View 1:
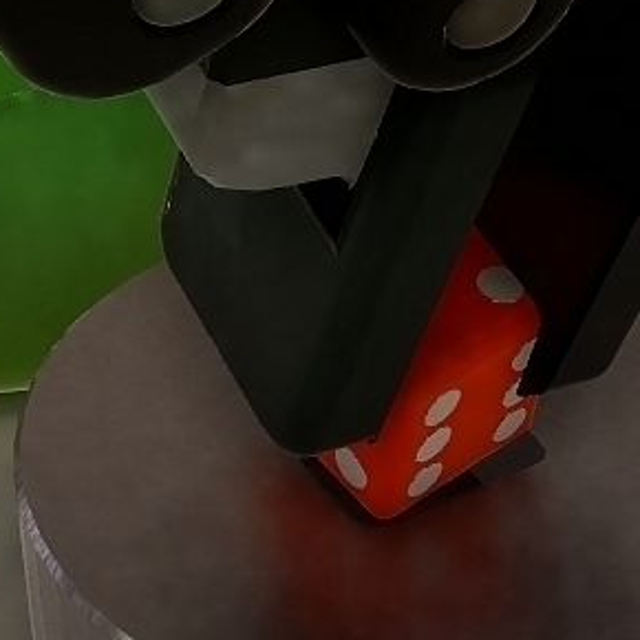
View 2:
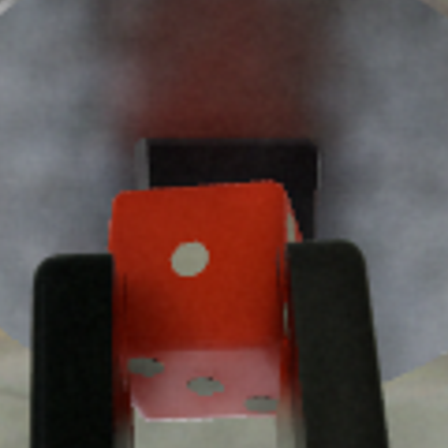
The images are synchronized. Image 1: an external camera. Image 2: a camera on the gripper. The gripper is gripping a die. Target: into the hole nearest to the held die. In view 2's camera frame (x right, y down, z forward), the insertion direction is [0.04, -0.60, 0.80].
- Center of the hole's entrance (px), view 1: (396, 427)
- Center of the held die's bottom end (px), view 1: (386, 409)
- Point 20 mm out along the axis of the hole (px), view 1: (398, 205)
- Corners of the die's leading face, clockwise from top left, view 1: (240, 386), (392, 298), (535, 431), (379, 533)
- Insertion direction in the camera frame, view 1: [0.09, 0.89, 0.46]
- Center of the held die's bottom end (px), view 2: (215, 224)
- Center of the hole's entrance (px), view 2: (227, 205)
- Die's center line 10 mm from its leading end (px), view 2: (208, 326)
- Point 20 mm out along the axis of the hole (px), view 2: (217, 379)
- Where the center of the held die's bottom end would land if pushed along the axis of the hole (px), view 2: (216, 206)
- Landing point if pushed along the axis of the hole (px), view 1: (386, 433)

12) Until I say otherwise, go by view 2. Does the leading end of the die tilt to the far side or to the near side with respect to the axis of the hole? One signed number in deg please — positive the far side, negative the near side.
-15

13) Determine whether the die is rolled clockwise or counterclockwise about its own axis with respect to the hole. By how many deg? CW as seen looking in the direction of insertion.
10 degrees counterclockwise

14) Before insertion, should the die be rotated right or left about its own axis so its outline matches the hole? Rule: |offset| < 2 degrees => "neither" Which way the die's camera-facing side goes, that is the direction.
Right

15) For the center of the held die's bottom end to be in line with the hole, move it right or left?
Right

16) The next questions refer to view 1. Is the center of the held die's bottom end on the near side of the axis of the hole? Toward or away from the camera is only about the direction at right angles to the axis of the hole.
Yes

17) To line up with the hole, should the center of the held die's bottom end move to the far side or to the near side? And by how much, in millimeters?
1 mm to the far side

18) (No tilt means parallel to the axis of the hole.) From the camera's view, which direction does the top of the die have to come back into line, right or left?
Left

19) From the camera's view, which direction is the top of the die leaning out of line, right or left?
Right
